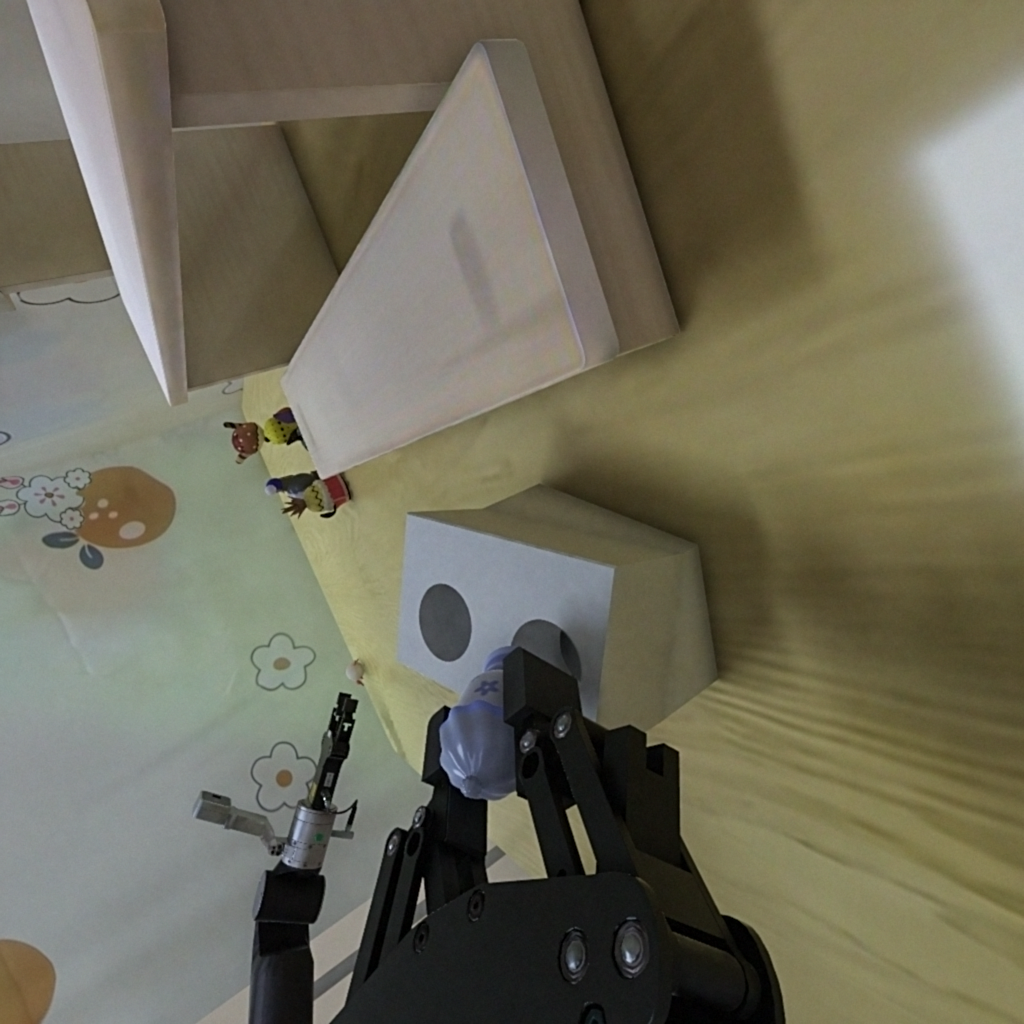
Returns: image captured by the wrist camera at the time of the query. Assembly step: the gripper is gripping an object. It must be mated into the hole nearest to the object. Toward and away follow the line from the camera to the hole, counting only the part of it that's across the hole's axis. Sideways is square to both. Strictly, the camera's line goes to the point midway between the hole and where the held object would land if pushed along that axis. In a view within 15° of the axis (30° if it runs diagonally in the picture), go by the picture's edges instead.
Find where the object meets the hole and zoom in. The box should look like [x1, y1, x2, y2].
[310, 510, 620, 820]
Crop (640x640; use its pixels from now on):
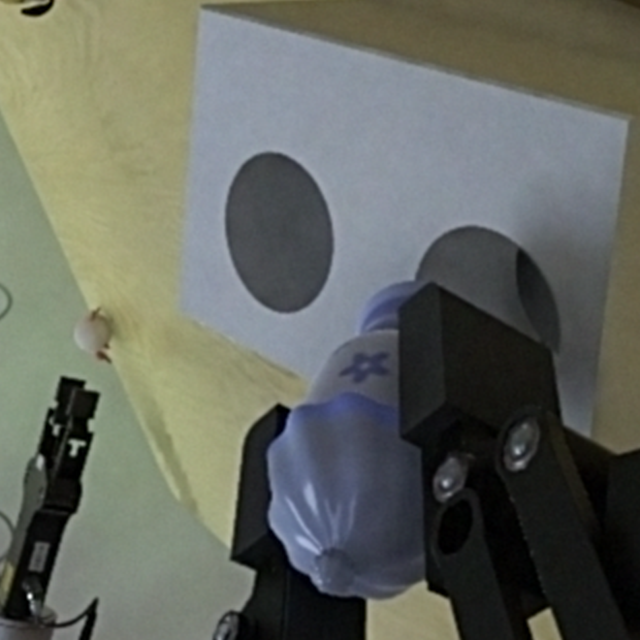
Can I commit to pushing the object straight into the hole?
Not yet. Swing the object's rear end 27° up in the image and 15° away from the camera, pivoting on its leading end. Then push it straight in.
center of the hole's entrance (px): (482, 320)
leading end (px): (429, 343)
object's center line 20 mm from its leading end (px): (386, 443)
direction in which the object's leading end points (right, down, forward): [0.26, -0.35, 0.90]
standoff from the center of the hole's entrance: 12 mm
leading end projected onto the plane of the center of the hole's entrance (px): (484, 322)
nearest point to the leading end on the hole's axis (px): (427, 340)
